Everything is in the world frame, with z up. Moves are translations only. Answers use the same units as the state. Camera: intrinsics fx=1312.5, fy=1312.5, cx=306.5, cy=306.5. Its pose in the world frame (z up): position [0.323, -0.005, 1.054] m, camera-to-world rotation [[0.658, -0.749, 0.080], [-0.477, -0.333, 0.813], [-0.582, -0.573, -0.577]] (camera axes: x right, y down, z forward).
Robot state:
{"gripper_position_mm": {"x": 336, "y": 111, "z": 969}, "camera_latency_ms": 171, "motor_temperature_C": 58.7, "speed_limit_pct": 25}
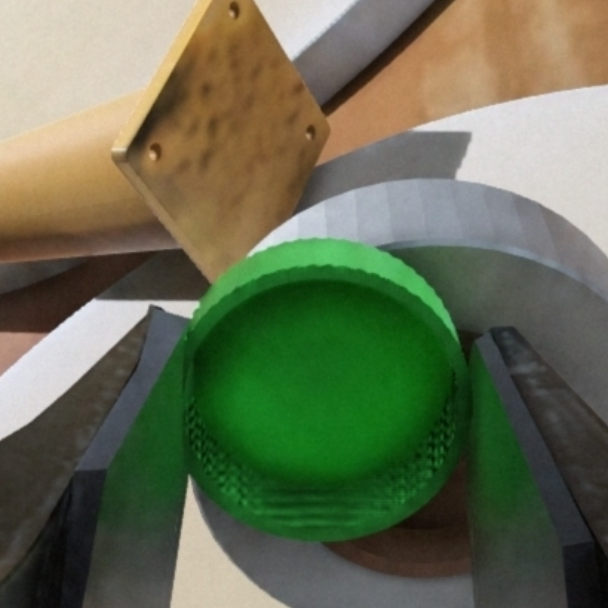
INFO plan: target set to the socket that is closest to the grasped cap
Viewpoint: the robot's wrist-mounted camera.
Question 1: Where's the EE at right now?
{"x": 336, "y": 111, "z": 969}
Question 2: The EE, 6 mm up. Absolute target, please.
{"x": 336, "y": 111, "z": 975}
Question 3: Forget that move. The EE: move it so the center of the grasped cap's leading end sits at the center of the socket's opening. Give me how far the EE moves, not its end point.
{"x": 1, "y": 0, "z": -23}
